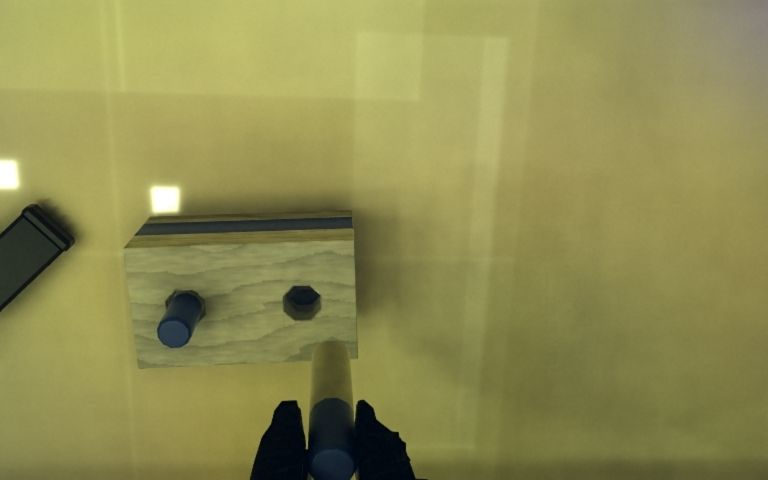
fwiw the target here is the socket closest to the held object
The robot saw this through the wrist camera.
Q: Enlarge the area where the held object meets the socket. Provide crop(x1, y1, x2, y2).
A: crop(170, 210, 440, 480)
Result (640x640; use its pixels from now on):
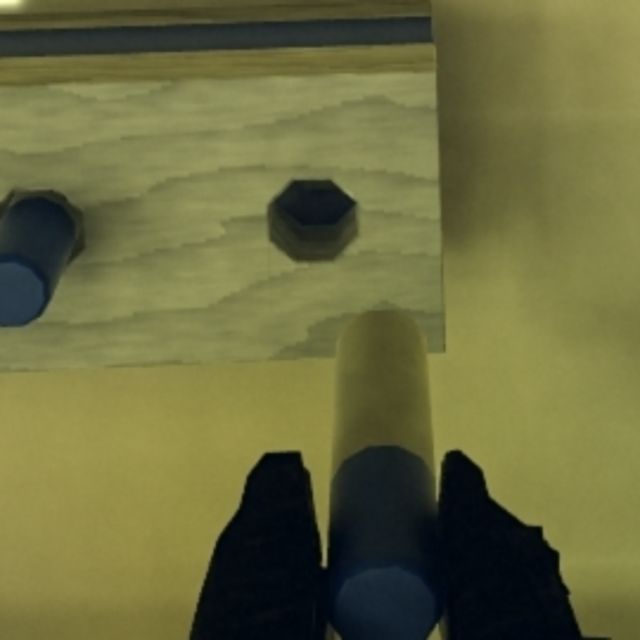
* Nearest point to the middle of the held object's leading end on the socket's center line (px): (299, 370)
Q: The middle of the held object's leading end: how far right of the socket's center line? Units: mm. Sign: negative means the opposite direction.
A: 7.9
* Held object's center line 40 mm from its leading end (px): (384, 581)
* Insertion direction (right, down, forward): [-0.07, -0.30, 0.95]
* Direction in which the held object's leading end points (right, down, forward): [-0.07, -0.29, 0.95]
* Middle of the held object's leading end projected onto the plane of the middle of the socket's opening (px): (382, 203)
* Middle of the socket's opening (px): (313, 221)
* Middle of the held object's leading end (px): (381, 349)
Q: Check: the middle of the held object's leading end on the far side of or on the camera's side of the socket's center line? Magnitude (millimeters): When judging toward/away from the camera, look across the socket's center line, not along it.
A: Camera's side, 2.6 mm
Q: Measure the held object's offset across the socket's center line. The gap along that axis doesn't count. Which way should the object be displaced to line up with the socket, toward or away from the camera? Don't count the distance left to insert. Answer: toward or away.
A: away
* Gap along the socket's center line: 37.9 mm
